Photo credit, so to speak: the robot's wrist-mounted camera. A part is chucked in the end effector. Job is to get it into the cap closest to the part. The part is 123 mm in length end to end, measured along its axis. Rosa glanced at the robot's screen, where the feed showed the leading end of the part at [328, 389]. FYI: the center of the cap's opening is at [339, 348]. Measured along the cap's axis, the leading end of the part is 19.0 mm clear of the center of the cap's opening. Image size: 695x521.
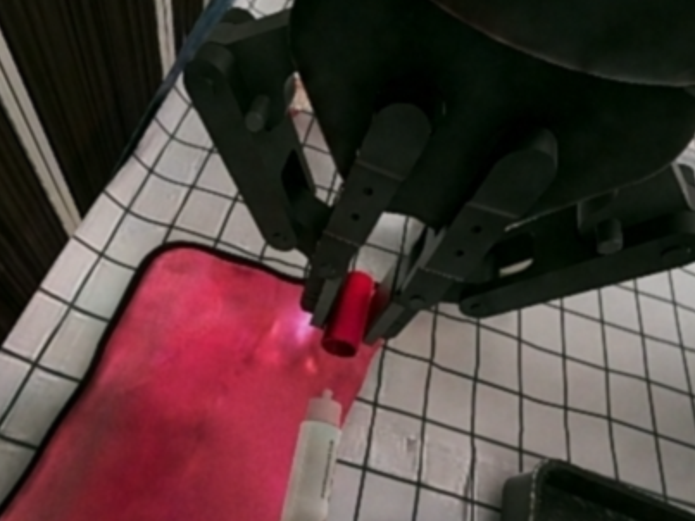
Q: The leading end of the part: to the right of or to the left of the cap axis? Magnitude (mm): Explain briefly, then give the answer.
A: Leading end at [328, 389], cap at [339, 348]
Gap along the axis ≈ 19.0 mm
Pushed straight in, it lands at [339, 348]
Its miss has a component of 0.5 px right
Scale that way ≈ 2.46 px/mm
Offset = 0.5 / 2.46 = 0.2 mm
=> 0.2 mm right
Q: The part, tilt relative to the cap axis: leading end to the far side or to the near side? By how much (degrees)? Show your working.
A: If it were straight, the part would be seen about 67° from end-on
It's seen about 70° from end-on
Its tail end leans 70 - 67 = 3° to the far side, so its leading end points to the near side
=> 3° to the near side
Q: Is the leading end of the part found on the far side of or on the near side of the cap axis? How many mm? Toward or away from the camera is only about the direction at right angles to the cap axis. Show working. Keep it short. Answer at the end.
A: Leading end at [328, 389], cap at [339, 348]
Gap along the axis ≈ 19.0 mm
Pushed straight in, it lands at [339, 348]
Its miss has a component of 0.6 px to the near side
Scale that way ≈ 1.17 px/mm
Offset = 0.6 / 1.17 = 0.5 mm
=> 0.5 mm to the near side
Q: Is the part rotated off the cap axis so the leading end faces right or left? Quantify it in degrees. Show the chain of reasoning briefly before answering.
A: Leading end at [328, 389]
30 mm back along its center line: [313, 466]
If it were straight, that would be at [307, 464]
The difference has a component of 6.7 px right
At about 2.82 px/mm, that's 6.7 / 2.82 = 2.4 mm
Its tail end leans asin(2.4 / 30) = 5° that way, so its leading end points left
=> 5° left
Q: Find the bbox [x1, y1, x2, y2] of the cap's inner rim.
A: [322, 339, 355, 357]
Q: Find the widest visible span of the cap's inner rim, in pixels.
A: 34
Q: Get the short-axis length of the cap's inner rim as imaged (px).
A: 16
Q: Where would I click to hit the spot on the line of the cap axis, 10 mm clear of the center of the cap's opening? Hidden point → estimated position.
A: [333, 369]
